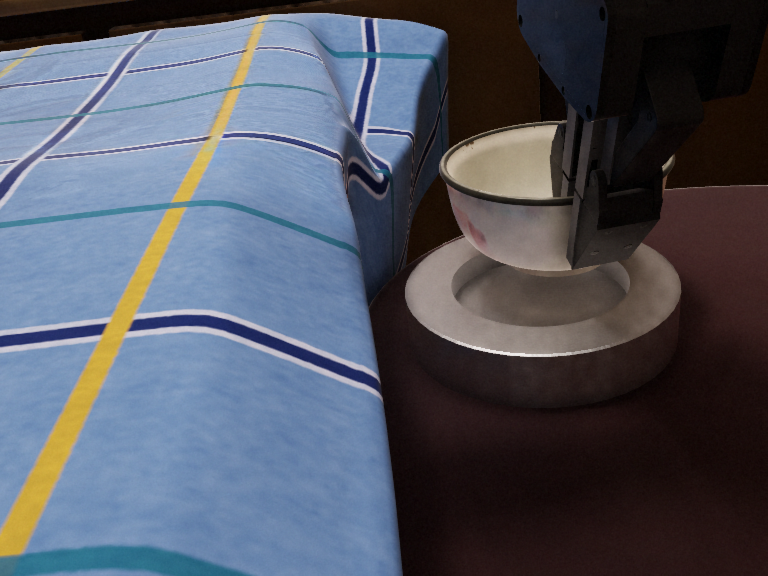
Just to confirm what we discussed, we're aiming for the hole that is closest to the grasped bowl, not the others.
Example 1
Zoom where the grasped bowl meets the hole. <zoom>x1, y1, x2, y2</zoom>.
<zoom>420, 70, 730, 380</zoom>
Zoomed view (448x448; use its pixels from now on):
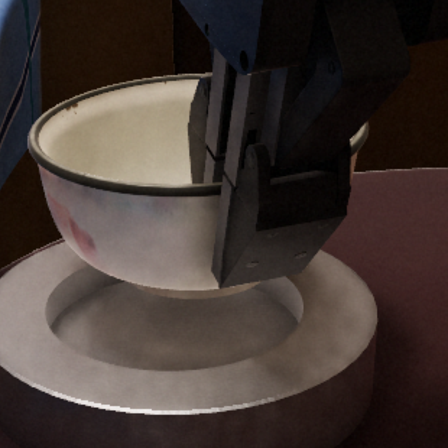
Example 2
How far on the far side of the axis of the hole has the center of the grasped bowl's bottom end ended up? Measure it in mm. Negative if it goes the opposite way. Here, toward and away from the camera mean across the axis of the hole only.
25.7
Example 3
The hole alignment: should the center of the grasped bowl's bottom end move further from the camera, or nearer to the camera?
Nearer
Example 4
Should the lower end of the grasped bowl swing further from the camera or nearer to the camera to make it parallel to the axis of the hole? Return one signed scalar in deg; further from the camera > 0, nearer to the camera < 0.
1
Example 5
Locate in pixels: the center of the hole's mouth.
(171, 304)
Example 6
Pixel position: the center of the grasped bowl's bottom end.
(195, 264)
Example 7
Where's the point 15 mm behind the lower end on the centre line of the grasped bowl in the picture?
(194, 224)
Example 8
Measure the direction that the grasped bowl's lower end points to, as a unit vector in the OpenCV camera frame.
[0.11, 0.88, 0.46]
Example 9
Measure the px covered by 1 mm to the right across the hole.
3.1
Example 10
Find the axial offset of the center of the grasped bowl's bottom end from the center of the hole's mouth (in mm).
1.3 mm
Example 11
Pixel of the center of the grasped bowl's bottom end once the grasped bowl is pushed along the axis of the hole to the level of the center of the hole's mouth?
(195, 267)
